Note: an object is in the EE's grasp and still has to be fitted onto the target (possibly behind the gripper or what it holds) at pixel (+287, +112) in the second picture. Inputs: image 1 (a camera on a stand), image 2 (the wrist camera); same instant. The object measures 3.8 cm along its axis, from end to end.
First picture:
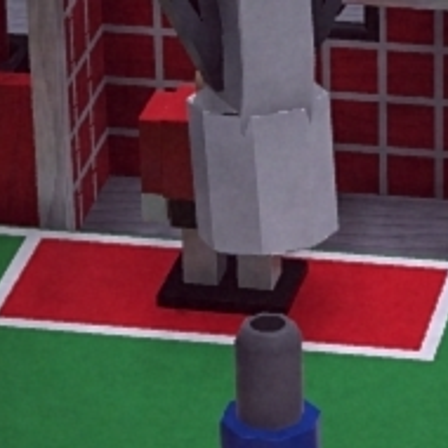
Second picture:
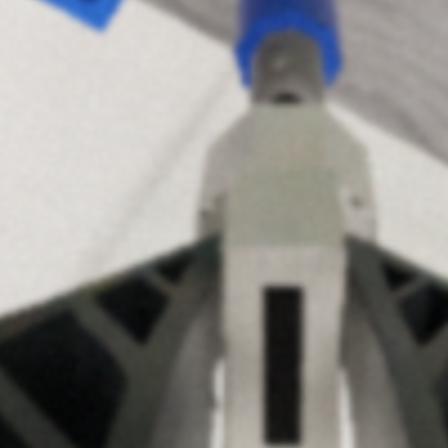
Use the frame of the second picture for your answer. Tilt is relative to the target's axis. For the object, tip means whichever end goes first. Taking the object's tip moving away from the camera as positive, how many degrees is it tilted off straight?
8°
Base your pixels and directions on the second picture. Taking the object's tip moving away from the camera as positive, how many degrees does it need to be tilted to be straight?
-8°
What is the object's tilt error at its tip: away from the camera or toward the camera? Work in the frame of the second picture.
The tip is off by 8° away from the camera.
